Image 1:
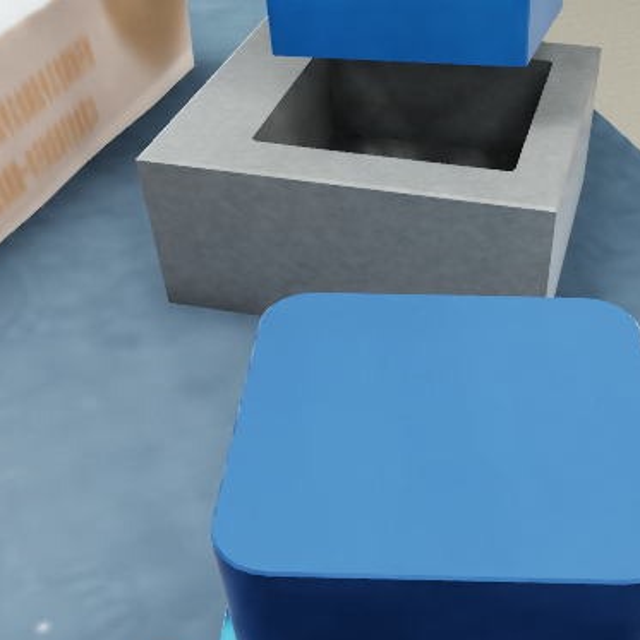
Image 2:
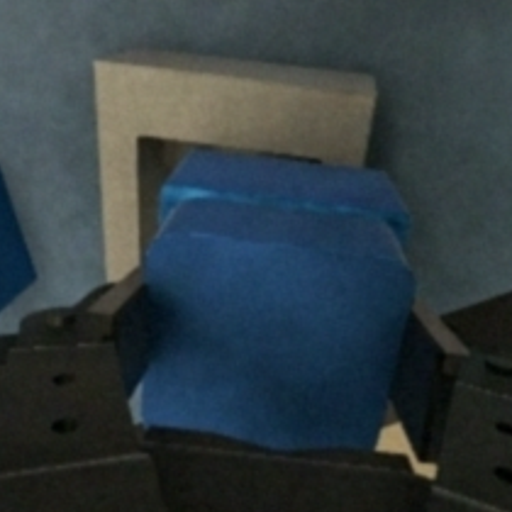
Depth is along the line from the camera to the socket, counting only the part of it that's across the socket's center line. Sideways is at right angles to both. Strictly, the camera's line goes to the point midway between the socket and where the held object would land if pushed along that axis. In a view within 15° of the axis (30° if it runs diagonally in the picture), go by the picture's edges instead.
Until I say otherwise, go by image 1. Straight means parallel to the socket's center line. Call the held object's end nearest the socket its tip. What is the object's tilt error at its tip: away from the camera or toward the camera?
The tip is off by 7° toward the camera.

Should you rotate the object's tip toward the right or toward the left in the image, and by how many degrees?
Toward the left, 2°

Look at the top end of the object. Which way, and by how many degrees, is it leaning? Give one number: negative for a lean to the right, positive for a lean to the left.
+2°

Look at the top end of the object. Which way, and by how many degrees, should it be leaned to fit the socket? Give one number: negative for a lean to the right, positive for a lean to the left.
-2°

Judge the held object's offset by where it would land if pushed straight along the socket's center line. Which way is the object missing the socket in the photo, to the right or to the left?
It's missing it to the right.

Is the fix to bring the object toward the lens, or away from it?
Toward the lens, 21 mm.

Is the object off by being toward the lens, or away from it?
Away from the lens, 21 mm.
